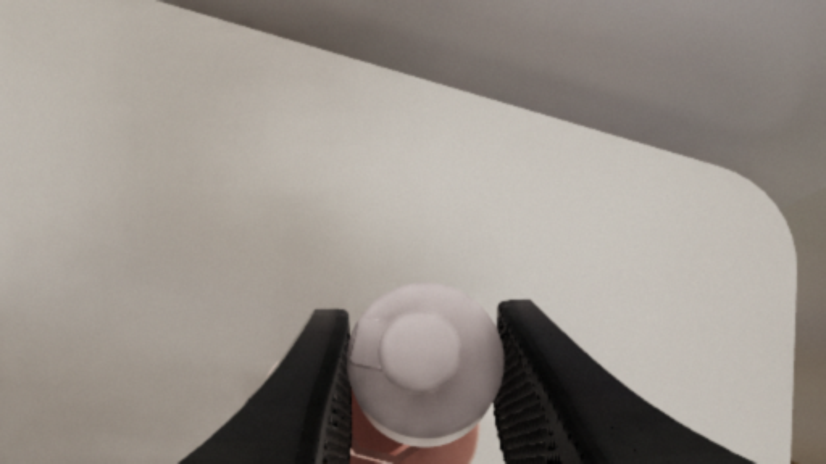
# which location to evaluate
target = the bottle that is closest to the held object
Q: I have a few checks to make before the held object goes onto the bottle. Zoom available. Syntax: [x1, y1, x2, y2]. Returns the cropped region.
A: [220, 144, 540, 464]
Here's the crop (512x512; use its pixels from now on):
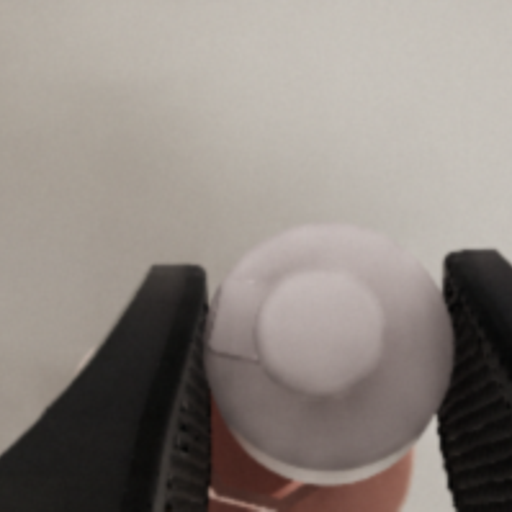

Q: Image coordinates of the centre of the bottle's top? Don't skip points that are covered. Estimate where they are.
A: (270, 419)

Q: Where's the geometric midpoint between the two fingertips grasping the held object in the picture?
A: (323, 325)

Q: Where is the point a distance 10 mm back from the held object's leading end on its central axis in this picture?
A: (328, 348)

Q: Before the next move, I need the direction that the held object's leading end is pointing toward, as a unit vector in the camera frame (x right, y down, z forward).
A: [0.00, 0.39, 0.92]

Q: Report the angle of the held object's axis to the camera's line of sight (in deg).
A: 11

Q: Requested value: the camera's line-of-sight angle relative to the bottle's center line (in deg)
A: 9

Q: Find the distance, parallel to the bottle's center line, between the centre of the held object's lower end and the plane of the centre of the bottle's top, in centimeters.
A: Hard to tell when looking along the axis: roughly 0.00 to 0.90 cm. A side view would help.

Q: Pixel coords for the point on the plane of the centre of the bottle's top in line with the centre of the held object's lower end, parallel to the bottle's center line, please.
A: (317, 374)

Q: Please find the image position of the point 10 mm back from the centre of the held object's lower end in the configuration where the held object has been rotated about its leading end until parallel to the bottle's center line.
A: (344, 357)

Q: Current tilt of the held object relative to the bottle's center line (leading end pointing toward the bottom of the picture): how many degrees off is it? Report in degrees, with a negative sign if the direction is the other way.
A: 5

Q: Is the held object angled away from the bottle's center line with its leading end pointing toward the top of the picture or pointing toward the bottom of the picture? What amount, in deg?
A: 5 degrees down

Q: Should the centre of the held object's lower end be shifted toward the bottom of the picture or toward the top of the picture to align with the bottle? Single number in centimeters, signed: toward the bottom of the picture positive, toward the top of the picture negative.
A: 0.52
